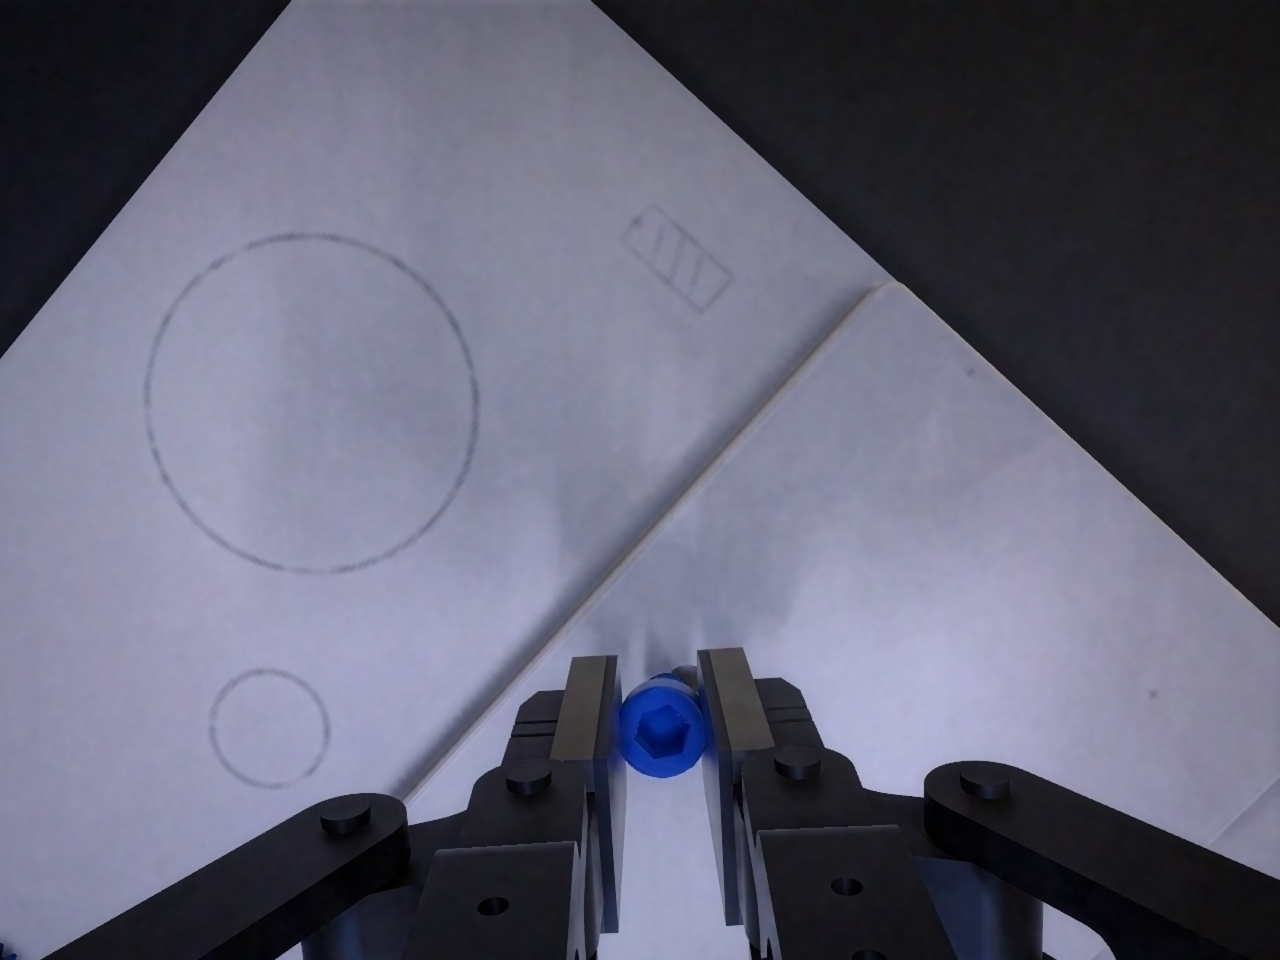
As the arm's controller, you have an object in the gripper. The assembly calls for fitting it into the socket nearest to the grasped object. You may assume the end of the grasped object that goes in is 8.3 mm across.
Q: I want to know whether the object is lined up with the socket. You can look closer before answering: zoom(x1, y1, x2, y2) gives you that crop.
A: zoom(520, 590, 720, 790)
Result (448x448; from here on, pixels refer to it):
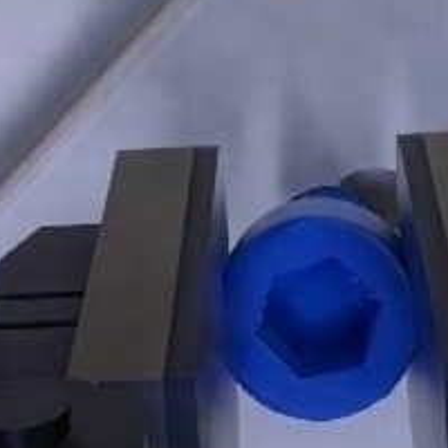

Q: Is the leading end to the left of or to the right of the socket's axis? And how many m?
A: 0.0036 m left

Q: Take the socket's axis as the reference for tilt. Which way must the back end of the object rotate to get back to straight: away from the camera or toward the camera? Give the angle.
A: Away from the camera, 6°

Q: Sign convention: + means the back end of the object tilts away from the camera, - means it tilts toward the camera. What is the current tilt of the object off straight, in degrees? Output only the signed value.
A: -6

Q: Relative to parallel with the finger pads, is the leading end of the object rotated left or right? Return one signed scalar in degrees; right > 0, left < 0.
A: +3
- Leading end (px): [328, 240]
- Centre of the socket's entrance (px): [377, 226]
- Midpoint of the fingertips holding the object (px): [317, 322]
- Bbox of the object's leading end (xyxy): [272, 184, 384, 296]
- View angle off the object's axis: 10°
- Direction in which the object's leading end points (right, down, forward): [0.05, 0.03, 1.00]
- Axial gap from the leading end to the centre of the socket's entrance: 0.0056 m
